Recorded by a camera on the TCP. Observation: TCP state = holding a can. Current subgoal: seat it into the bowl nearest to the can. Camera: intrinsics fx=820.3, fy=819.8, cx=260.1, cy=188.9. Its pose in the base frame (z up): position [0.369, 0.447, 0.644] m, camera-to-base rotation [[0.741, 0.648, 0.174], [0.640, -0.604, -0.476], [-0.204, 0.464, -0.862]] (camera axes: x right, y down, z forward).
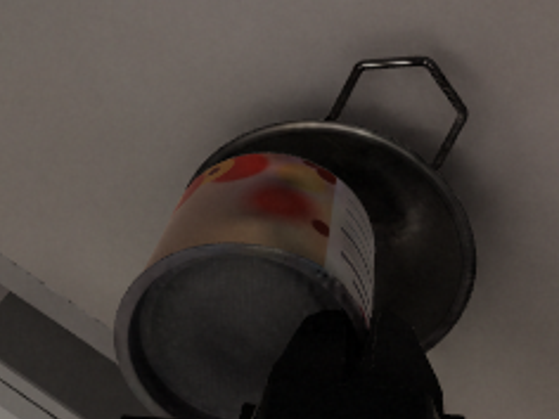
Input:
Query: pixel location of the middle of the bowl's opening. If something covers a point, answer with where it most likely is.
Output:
(319, 261)
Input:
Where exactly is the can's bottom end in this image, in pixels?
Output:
(272, 244)
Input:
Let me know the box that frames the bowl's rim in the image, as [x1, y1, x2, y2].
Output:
[187, 135, 462, 369]
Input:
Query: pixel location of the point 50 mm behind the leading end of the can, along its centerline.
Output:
(246, 343)
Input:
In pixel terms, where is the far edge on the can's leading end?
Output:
(249, 322)
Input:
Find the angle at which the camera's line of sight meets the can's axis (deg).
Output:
32°
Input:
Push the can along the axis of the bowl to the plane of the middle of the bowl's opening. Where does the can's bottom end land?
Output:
(277, 227)
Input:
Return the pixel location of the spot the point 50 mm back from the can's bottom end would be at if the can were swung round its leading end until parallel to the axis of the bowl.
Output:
(235, 344)
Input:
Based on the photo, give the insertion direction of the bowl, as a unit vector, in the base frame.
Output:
[0.00, 0.00, -1.00]
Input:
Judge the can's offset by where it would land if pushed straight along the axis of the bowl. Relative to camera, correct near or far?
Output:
Far
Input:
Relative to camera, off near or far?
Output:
Near
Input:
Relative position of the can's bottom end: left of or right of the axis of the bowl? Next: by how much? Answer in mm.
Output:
Left, 16 mm
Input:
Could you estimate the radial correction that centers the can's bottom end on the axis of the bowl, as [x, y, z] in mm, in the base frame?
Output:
[17.6, 0.6, 0.0]
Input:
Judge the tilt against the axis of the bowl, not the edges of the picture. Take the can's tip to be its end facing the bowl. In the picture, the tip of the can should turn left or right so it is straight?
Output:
right
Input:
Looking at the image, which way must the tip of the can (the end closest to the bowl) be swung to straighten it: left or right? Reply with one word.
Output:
right
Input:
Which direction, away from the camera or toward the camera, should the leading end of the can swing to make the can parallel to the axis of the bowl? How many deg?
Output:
Toward, 2°
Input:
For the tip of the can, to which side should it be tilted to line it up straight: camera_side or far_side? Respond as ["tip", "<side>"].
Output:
["tip", "camera_side"]
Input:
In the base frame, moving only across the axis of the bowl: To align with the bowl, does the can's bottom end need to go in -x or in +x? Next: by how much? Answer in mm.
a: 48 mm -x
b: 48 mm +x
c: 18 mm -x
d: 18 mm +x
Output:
d
